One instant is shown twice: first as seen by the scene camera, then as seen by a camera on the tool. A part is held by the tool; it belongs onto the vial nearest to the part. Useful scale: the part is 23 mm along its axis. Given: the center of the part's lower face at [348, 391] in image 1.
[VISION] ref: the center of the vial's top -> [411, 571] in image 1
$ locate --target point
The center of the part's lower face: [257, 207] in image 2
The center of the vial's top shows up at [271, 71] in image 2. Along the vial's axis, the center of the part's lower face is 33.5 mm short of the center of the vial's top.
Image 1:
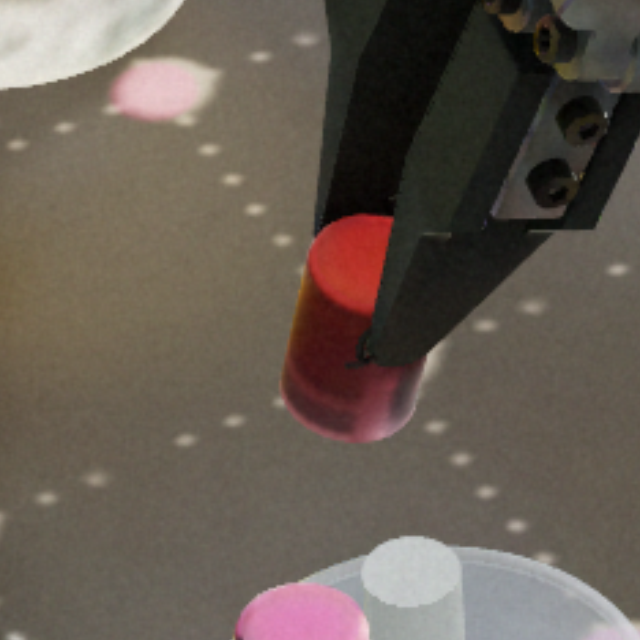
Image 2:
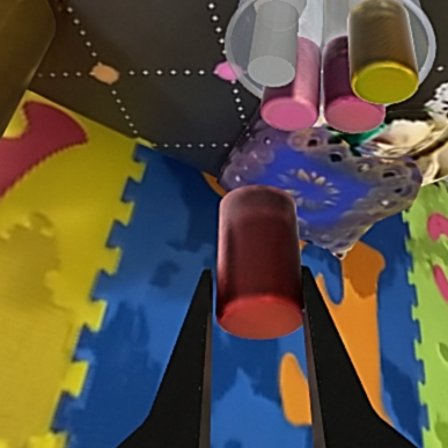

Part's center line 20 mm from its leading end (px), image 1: [372, 280]
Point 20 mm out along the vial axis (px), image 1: [404, 456]
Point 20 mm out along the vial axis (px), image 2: [263, 138]
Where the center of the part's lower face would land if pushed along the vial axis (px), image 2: [270, 87]
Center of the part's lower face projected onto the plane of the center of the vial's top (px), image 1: [361, 585]

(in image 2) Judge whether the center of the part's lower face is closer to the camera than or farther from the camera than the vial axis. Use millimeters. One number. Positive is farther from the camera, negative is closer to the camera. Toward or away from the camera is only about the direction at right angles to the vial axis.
6.6

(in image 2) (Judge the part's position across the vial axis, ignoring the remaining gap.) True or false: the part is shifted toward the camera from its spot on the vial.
False

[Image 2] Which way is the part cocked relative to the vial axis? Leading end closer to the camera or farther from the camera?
Farther

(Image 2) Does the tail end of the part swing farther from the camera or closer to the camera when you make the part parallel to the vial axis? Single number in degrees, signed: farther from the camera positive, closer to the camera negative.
10

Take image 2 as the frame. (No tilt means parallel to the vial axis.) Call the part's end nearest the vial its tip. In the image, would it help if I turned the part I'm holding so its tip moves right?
Yes

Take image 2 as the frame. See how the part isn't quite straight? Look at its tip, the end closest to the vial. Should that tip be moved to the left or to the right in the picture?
Right
